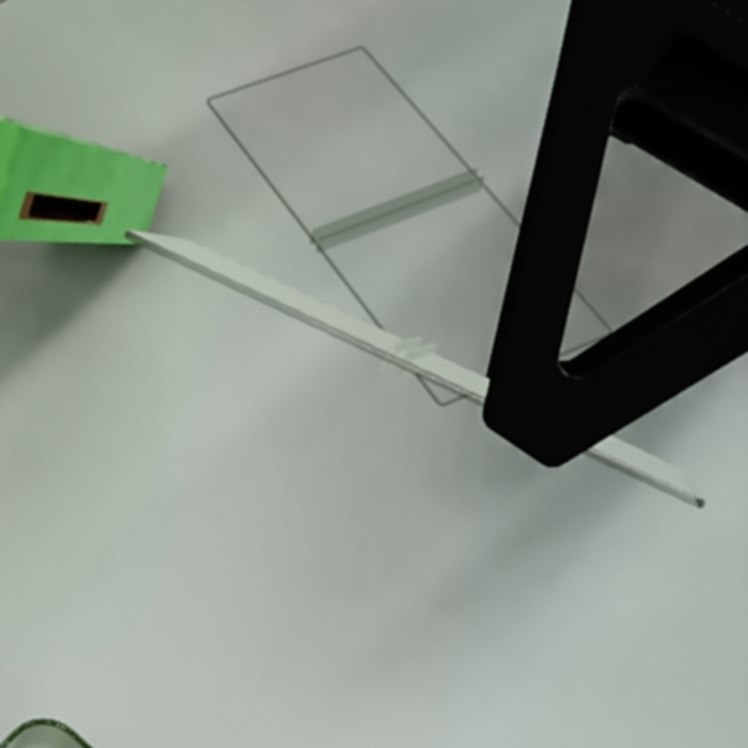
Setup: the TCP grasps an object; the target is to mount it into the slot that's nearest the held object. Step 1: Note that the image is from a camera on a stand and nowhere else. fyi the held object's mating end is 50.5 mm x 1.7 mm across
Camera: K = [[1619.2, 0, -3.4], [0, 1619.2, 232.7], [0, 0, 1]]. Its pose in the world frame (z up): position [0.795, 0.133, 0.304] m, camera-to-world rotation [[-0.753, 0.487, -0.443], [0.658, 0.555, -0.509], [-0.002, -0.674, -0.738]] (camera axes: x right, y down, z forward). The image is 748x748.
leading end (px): (156, 238)
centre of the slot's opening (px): (67, 209)
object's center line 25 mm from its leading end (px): (270, 291)
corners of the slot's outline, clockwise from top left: (35, 194), (101, 203), (95, 222), (27, 217)
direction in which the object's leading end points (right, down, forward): [-0.85, -0.41, 0.32]

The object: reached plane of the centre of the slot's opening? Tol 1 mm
no
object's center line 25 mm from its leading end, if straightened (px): (276, 277)
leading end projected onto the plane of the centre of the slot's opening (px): (67, 208)

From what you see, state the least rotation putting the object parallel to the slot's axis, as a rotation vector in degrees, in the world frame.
[2, 1, 7]

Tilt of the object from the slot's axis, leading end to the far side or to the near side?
far side

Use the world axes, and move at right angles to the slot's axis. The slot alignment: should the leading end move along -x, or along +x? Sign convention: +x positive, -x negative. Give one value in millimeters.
0

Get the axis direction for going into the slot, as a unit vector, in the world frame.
[0.41, -0.91, 0.00]

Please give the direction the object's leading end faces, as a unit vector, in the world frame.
[0.30, -0.95, 0.04]

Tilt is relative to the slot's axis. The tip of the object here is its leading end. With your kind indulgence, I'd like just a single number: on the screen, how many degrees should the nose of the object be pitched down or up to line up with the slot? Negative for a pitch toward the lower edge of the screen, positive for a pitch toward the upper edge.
-7°

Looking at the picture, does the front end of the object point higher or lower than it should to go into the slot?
higher
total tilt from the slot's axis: 7°
